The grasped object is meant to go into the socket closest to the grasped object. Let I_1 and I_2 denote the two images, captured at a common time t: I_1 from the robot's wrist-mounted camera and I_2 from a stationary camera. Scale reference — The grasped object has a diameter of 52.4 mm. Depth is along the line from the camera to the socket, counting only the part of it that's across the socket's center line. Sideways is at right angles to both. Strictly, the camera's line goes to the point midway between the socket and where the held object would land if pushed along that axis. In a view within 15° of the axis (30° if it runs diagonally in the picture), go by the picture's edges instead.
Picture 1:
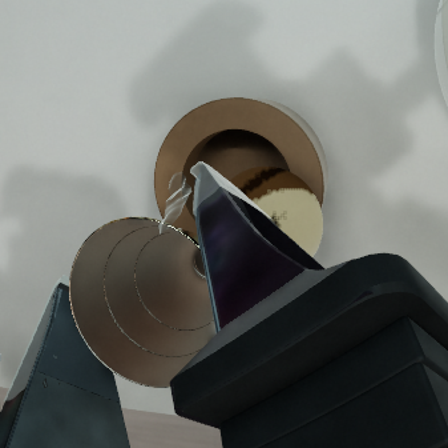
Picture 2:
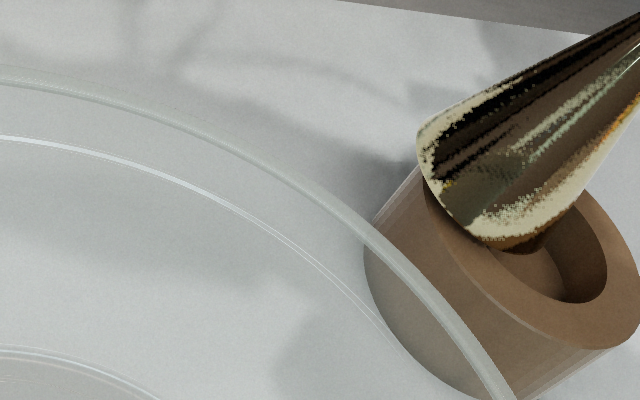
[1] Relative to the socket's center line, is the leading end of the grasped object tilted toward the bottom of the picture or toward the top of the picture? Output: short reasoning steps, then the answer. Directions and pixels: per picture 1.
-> Leading end at x=266, y=223
50 mm back along its center line: x=234, y=245
If it were straight, that would be at x=244, y=254
The difference has a component of 8.2 px toward the top of the picture
At about 2.6 px/mm, that's 8.2 / 2.6 = 3.2 mm
Its rear end leans asin(3.2 / 50) = 4° that way, so its leading end points toward the bottom of the picture
Final answer: down
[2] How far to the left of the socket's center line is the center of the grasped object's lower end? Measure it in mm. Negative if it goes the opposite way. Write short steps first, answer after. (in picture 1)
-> Leading end at x=266, y=223, socket at x=235, y=186
Gap along the axis ≈ 2.9 mm
Pushed straight in, it lands at x=267, y=222
Its miss has a component of 33.7 px right
Scale that way ≈ 2.11 px/mm
Offset = 33.7 / 2.11 = 16.0 mm
Final answer: -16.0
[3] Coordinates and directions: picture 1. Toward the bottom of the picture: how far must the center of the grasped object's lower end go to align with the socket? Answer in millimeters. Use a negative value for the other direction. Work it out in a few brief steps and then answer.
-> Leading end at x=266, y=223, socket at x=235, y=186
Gap along the axis ≈ 2.9 mm
Pushed straight in, it lands at x=267, y=222
Its miss has a component of 32.9 px toward the bottom of the picture
Scale that way ≈ 2.12 px/mm
Offset = 32.9 / 2.12 = 15.5 mm
Final answer: -15.5
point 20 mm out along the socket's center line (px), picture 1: x=225, y=194
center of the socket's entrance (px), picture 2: x=537, y=228
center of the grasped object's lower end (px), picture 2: x=483, y=181
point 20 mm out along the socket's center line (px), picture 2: x=581, y=188
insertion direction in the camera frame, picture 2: [-0.44, 0.61, 0.66]
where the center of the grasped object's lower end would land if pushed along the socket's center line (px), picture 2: x=478, y=187
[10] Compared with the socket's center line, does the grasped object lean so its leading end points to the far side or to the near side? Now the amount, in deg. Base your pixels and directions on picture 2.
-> 2° to the near side
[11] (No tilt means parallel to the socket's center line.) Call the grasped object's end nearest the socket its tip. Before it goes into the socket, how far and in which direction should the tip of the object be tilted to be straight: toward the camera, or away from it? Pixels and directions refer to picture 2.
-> 2° away from the camera
